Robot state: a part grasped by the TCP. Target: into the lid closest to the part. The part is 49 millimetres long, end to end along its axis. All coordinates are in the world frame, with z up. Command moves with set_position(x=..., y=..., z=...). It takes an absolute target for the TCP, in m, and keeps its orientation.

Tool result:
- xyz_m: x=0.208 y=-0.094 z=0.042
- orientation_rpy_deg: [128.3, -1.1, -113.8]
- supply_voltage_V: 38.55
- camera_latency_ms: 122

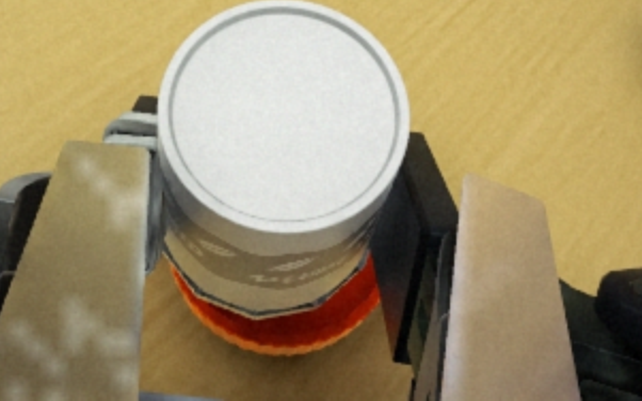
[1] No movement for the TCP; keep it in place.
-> set_position(x=0.208, y=-0.094, z=0.042)
